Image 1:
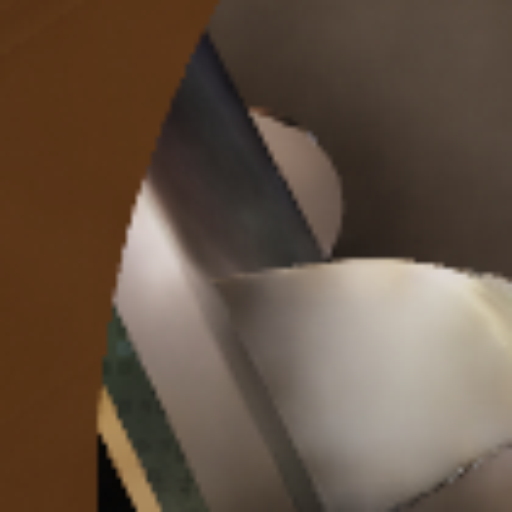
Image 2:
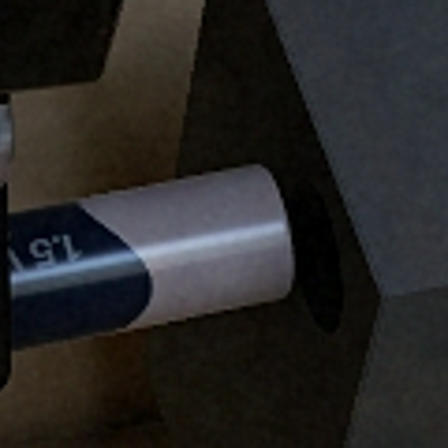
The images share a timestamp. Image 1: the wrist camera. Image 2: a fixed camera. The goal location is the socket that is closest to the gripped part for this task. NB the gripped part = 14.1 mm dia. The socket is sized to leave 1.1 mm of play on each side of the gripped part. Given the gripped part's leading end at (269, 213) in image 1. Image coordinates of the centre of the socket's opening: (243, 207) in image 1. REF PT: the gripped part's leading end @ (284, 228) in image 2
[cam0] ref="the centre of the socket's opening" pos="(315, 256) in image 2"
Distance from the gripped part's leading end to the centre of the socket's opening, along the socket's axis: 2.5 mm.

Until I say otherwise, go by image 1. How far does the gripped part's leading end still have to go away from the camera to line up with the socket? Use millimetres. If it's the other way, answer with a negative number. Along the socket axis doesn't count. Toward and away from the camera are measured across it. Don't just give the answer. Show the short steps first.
Image 1: leading end at (269, 213), socket at (243, 207)
Image 2: leading end at (284, 228), socket at (315, 256)
Let g be the gap along the axis, d the offset away from image 1's camera, and s the offset downward in image 1
s ≈ 0.0 mm
In image 1 it looks -2.1 mm out along the axis: 0.44 g + 0.9 d = -2.1
In image 2 it looks 2.7 mm out along the axis: 0.96 g - 0.09 d - 0.27 s = 2.7
Solving: g = 2.5 mm, d = -3.5 mm
Final answer: 3.5
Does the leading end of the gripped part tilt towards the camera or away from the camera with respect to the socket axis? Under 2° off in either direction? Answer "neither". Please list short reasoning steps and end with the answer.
If it were straight, the gripped part would be seen about 26° from end-on
It's seen about 26° from end-on
Its back end leans 26 - 26 = 0°
Final answer: neither
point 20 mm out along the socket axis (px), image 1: (123, 178)
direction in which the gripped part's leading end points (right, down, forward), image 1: [0.42, 0.14, 0.90]
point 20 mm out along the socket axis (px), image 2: (130, 290)
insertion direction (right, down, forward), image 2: [0.95, -0.18, 0.26]
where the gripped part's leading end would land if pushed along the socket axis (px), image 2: (306, 224)
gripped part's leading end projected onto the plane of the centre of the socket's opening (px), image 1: (282, 216)
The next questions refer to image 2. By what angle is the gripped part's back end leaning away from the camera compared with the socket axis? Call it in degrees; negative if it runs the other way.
1
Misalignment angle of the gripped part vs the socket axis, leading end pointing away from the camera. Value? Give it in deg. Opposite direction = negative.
-1
